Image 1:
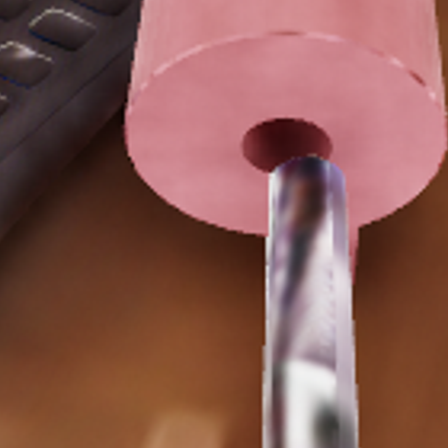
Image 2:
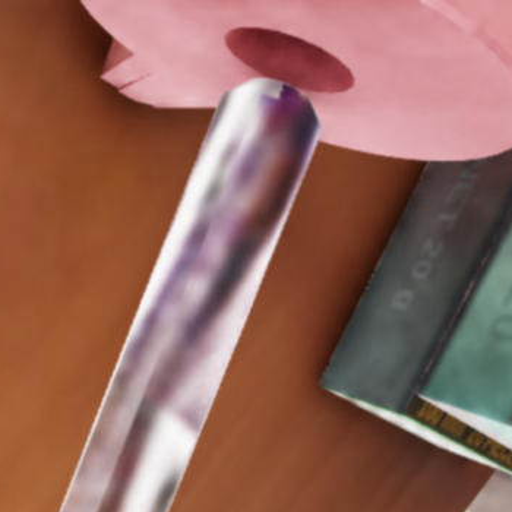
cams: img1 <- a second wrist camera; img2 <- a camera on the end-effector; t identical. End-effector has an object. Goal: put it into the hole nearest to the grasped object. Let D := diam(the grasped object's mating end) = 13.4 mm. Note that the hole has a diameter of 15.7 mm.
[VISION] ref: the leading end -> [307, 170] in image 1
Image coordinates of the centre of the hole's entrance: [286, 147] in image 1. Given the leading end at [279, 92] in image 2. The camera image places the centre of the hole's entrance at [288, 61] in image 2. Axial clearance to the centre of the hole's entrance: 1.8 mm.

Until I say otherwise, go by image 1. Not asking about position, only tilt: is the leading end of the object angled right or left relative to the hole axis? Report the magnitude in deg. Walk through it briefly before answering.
Leading end at [307, 170]
30 mm back along its center line: [309, 321]
If it were straight, that would be at [306, 323]
The difference has a component of 2.5 px right
At about 6.44 px/mm, that's 2.5 / 6.44 = 0.4 mm
Its rear end leans asin(0.4 / 30) = 1° that way, so its leading end points left
Answer: 1° left
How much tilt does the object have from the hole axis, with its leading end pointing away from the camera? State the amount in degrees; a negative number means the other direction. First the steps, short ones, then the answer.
If it were straight, the object would be seen about 53° from end-on
It's seen about 51° from end-on
Its rear end leans 53 - 51 = 2° closer to the camera, so its leading end points farther from the camera
Answer: 2
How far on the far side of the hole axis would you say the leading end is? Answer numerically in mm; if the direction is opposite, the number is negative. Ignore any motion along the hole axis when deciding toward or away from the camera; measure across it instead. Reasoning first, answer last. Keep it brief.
Image 1: leading end at [307, 170], hole at [286, 147]
Image 2: leading end at [279, 92], hole at [288, 61]
Let g be the gap along the axis, d the offset away from image 1's camera, and s the offset to the right in image 1
s ≈ 3.7 mm
In image 1 it looks 3.8 mm out along the axis: 0.78 g + 0.63 d - 0.01 s = 3.8
In image 2 it looks 0.5 mm across the axis (right is positive): -0.62 d + 0.79 s = 0.5
Solving: g = 1.8 mm, d = 3.9 mm
Answer: 3.9
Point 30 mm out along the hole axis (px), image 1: [283, 300]
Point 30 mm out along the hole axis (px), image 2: [183, 313]
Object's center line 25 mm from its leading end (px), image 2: [199, 294]
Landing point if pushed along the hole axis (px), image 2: [286, 77]
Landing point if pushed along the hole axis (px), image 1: [307, 162]
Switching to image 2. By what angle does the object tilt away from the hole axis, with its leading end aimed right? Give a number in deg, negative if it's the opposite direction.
-1
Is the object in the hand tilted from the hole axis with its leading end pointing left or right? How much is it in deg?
1° left
